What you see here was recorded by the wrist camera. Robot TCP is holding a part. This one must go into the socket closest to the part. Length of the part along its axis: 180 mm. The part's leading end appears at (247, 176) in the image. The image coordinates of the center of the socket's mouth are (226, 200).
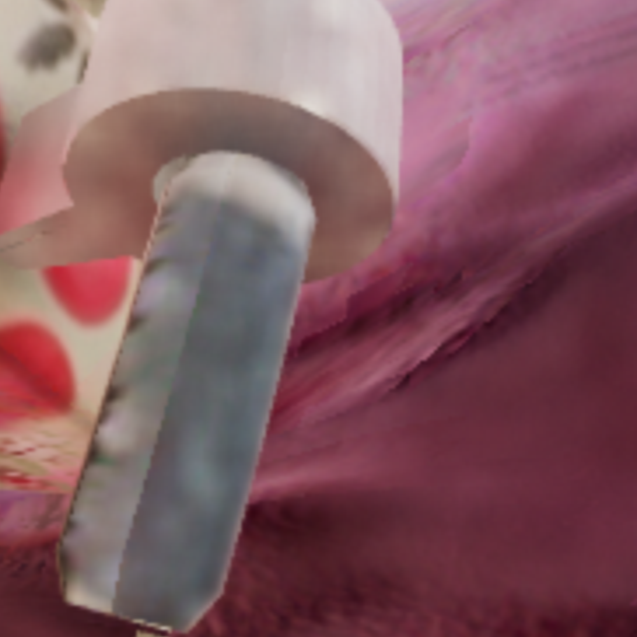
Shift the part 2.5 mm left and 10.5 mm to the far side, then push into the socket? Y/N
No. Swing the part's rear end 3.7° right and 11.1° to the near side, pivoting on its leading end. Then make that move, and push it straight in.
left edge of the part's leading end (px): (183, 162)
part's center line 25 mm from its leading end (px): (208, 341)
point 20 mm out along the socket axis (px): (207, 313)
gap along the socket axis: 2.9 mm
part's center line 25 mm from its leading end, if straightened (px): (222, 329)
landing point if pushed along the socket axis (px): (249, 161)
